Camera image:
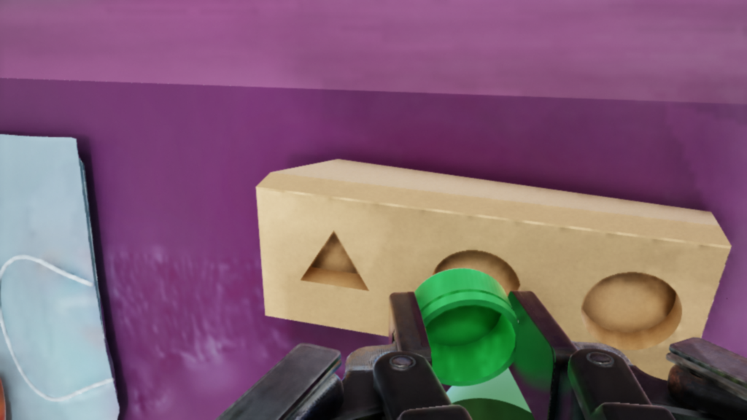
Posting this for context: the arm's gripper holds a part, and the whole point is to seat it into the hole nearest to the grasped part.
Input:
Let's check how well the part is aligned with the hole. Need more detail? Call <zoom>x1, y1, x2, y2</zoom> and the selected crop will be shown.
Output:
<zoom>270, 80, 610, 420</zoom>
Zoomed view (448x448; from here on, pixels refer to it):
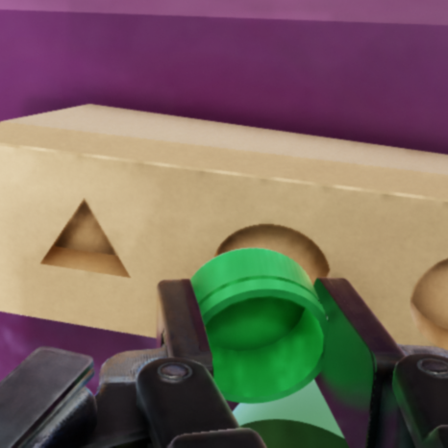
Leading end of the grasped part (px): [245, 299]
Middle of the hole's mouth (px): [270, 275]
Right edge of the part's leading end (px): [309, 301]
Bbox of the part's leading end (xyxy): [181, 244, 310, 349]
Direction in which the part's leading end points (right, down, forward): [-0.05, -0.47, 0.88]

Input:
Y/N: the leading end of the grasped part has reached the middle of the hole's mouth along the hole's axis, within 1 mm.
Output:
No
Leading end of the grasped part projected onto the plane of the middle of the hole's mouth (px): [260, 224]

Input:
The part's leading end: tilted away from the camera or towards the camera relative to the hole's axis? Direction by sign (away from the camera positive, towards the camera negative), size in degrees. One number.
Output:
0

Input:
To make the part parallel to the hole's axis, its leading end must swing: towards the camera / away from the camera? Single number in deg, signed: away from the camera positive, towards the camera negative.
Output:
0

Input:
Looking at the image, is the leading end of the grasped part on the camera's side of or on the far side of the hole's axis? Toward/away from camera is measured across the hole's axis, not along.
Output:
Camera's side

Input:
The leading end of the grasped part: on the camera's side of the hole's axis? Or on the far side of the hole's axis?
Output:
Camera's side

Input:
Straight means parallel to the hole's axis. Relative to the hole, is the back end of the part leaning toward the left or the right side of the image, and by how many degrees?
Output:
Toward the right side, 17 degrees
